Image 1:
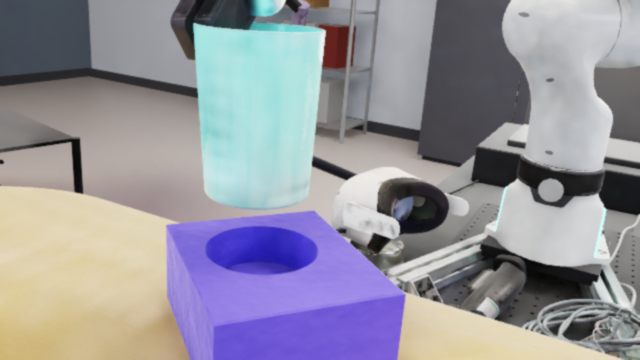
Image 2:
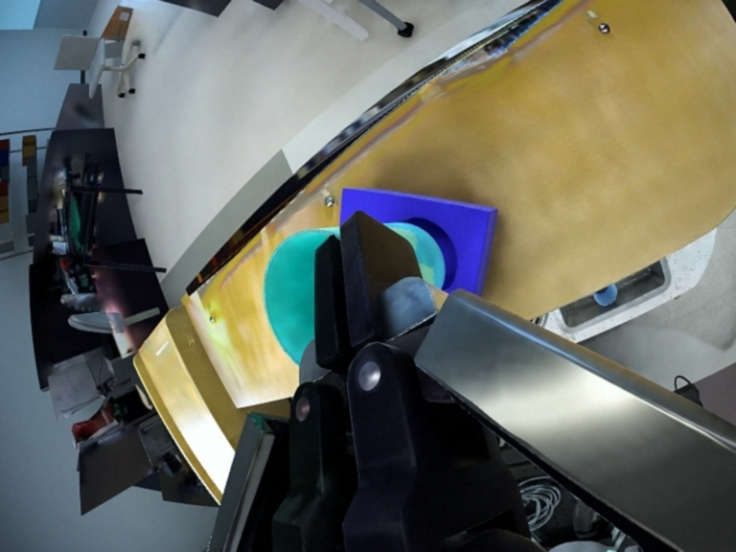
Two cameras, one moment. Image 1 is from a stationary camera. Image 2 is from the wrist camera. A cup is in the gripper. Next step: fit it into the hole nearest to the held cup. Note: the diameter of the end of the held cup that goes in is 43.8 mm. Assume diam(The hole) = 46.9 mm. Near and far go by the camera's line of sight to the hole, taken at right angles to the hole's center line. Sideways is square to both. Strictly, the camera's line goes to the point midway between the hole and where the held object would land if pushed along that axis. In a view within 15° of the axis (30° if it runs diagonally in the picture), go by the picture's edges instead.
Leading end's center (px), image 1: [257, 191]
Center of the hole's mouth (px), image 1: [262, 248]
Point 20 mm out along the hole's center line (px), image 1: [264, 203]
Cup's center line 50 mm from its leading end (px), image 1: [261, 67]
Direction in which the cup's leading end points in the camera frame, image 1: [-0.07, 0.95, 0.32]
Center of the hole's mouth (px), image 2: [414, 260]
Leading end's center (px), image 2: [402, 267]
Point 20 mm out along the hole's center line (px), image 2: [399, 268]
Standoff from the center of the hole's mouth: 24.1 mm
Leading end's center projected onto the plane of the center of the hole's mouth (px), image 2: [420, 258]
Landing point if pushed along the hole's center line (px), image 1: [254, 245]
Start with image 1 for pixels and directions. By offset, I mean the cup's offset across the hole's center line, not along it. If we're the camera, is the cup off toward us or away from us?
away from us
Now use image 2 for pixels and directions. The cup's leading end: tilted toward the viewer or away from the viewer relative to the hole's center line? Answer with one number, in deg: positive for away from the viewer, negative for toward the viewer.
0.1
